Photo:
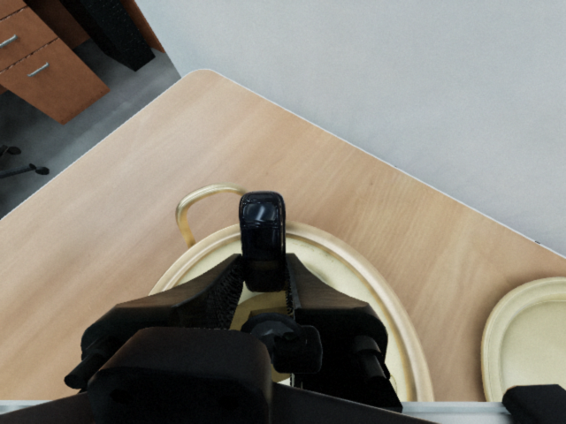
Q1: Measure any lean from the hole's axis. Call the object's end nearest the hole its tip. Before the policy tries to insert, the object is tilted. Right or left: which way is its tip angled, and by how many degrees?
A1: Left, 5.6 degrees

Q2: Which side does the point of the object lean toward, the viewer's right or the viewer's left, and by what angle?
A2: The viewer's left, 5.6°

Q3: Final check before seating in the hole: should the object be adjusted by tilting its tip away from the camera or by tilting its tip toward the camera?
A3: It should be adjusted by tilting its tip 11.2° toward the camera.

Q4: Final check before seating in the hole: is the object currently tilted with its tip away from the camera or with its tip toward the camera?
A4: It is tilted with its tip 11.2° away from the camera.
